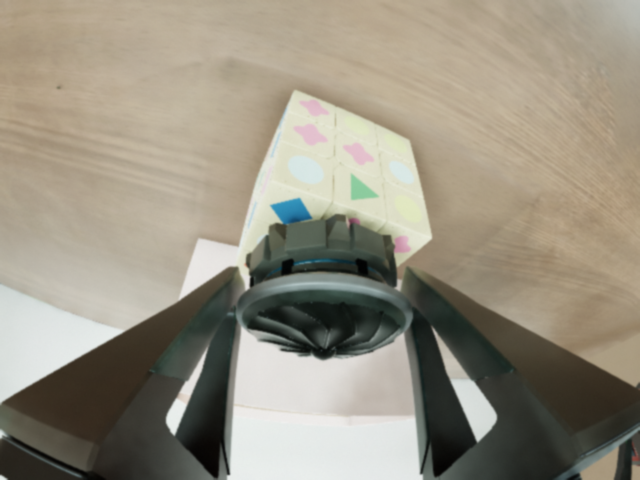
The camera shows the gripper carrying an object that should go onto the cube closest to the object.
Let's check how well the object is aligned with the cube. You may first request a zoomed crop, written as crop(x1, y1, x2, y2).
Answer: crop(160, 70, 550, 460)
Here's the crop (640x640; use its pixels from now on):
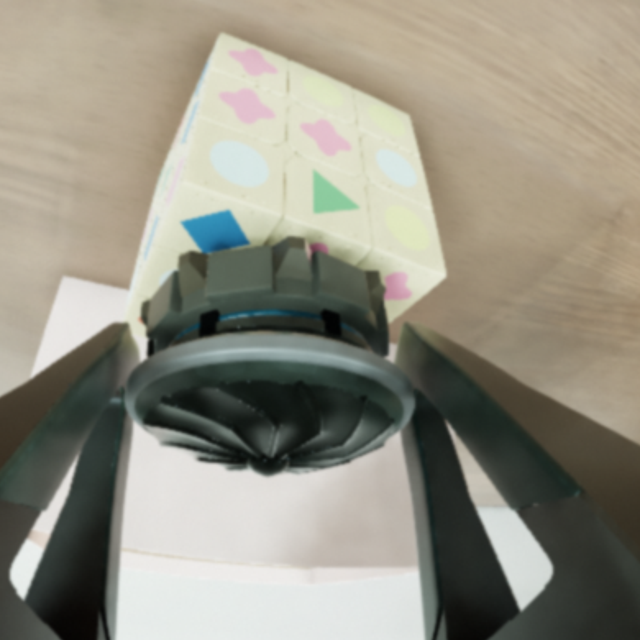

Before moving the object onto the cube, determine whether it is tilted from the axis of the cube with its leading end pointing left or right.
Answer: Left

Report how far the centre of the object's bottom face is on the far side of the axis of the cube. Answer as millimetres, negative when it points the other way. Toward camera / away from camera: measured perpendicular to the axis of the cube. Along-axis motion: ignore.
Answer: -6.6
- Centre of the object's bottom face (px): (267, 315)
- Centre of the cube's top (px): (266, 309)
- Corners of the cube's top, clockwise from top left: (181, 181), (450, 277), (316, 382), (118, 332)
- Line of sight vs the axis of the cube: 57°

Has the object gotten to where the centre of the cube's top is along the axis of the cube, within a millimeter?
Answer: No
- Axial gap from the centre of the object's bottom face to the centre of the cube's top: 5.8 mm
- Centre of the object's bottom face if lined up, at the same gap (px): (265, 331)
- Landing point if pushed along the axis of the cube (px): (268, 291)
